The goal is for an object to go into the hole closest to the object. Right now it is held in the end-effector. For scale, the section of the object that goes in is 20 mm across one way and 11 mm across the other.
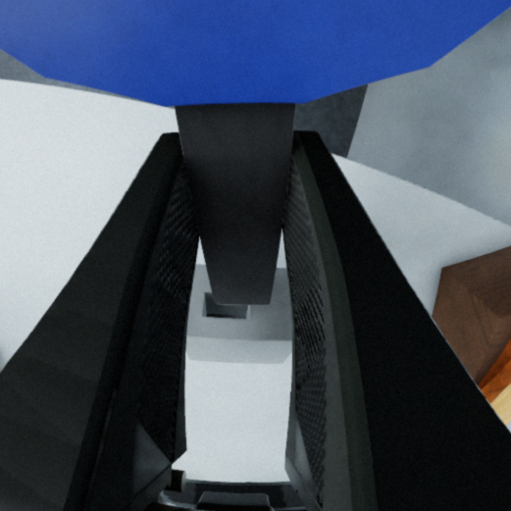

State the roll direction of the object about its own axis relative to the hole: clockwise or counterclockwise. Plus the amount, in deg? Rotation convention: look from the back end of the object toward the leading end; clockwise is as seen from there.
0°

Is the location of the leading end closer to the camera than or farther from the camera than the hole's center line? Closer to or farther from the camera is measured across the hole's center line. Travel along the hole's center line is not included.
Closer

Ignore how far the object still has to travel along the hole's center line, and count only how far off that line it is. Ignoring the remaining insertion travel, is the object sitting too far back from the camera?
No.

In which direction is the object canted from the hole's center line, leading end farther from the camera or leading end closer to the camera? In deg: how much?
1° farther

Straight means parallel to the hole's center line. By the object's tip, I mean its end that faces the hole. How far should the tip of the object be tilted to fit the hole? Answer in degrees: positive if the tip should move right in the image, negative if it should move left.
-4°

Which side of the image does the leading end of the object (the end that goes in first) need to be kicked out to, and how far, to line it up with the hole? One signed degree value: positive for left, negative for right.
4°

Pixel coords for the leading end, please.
[242, 299]

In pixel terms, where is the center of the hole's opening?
[226, 305]

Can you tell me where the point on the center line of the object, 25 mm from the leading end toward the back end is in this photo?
[242, 266]

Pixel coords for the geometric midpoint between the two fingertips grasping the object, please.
[239, 167]

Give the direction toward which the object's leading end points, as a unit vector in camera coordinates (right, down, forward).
[0.06, 0.68, 0.73]

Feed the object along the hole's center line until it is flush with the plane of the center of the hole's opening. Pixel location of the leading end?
[240, 316]

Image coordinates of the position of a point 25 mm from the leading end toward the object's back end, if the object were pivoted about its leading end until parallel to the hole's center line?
[247, 265]
